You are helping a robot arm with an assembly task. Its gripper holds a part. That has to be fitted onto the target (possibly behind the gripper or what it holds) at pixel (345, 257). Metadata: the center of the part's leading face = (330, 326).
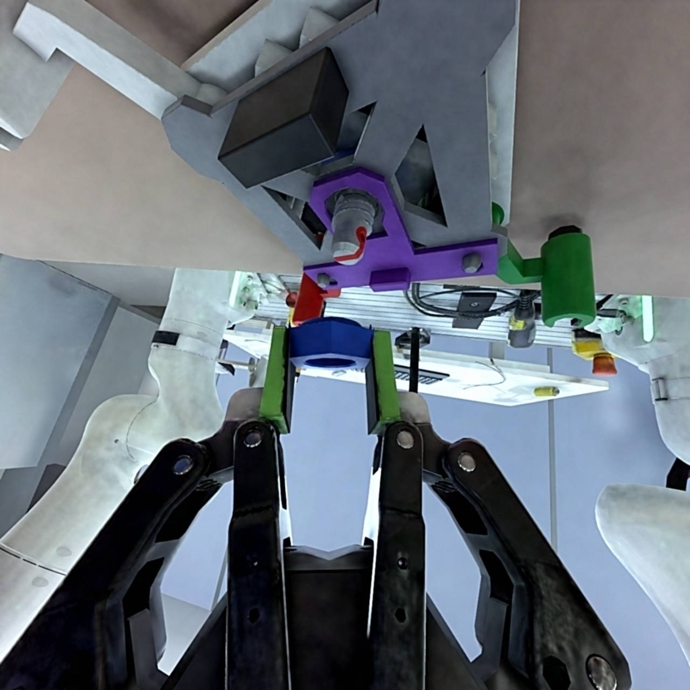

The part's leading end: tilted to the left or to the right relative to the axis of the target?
Left
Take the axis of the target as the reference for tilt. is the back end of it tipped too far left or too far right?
right
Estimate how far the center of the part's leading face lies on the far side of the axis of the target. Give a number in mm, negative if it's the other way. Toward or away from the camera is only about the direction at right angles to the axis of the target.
-3
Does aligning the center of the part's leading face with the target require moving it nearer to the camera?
No
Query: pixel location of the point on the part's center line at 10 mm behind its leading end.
(330, 349)
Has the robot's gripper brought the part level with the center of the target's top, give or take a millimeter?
No
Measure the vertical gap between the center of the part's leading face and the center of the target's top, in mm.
36 mm
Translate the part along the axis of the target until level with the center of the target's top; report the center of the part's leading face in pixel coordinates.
(345, 253)
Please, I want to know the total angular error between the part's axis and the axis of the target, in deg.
10.0°
